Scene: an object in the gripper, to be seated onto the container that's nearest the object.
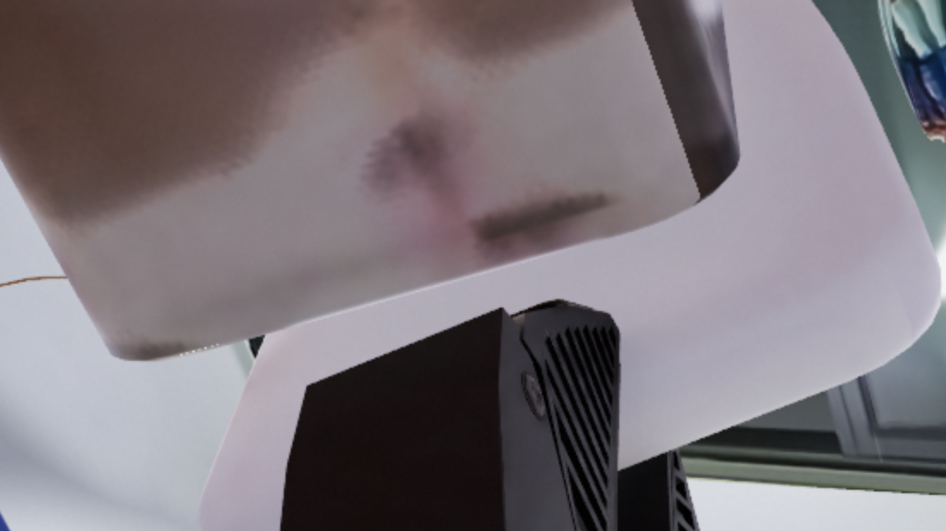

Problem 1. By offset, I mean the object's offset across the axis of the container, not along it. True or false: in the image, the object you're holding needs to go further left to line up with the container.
True
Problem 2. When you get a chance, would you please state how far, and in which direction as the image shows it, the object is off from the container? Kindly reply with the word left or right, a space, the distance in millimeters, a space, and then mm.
right 2 mm
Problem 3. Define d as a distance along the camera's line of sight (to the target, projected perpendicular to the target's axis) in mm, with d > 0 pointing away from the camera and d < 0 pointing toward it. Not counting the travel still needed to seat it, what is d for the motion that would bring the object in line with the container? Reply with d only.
7
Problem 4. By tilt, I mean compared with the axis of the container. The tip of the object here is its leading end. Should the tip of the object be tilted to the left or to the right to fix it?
The tip should be tilted to the right.
